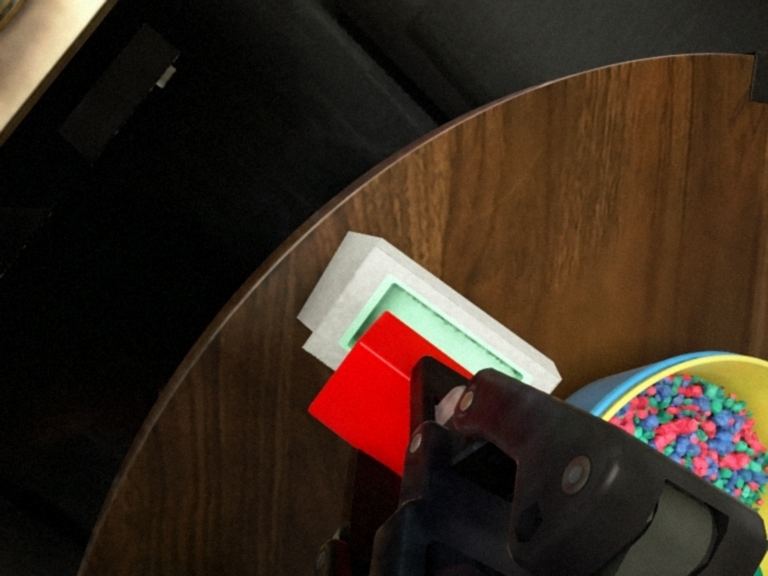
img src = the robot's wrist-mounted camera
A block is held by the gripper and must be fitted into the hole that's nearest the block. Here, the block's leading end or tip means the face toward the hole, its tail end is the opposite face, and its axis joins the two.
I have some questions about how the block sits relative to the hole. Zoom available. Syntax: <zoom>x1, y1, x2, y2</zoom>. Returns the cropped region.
<zoom>210, 190, 550, 530</zoom>
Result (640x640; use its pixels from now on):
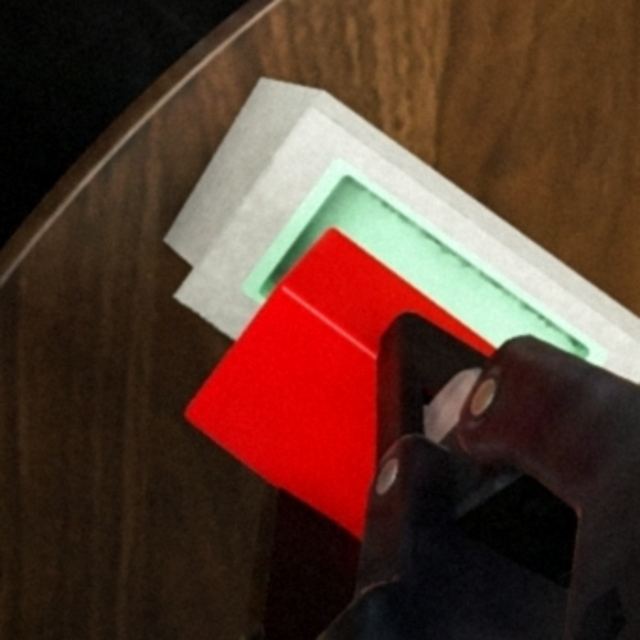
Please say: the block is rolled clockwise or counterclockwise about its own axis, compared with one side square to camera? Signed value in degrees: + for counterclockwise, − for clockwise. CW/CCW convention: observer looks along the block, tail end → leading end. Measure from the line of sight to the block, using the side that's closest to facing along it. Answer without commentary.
-12.0
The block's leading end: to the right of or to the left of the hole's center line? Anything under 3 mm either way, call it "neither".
neither
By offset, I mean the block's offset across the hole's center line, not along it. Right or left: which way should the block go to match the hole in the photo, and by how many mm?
Left, 2 mm
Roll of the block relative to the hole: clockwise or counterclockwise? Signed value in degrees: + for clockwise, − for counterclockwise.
-0.5
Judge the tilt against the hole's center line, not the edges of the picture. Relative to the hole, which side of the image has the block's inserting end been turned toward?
Right
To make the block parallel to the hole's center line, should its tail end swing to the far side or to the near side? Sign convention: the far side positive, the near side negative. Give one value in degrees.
-6.4
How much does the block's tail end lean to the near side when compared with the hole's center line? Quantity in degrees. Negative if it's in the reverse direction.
-6.4
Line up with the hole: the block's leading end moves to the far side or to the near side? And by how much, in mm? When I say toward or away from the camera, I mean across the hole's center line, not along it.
0 mm
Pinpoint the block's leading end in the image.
[426, 391]
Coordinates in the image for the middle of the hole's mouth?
[422, 321]
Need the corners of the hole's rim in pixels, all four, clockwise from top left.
[344, 171], [592, 350], [498, 466], [256, 292]
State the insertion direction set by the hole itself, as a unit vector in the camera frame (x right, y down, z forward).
[0.11, -0.17, 0.98]
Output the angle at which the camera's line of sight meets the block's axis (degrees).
27.0 degrees
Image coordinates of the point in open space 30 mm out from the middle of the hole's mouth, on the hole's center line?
[417, 367]
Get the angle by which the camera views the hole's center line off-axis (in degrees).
16.2 degrees
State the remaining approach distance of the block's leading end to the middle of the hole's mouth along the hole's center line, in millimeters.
43 mm
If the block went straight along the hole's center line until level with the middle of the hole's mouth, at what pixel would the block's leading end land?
[432, 320]
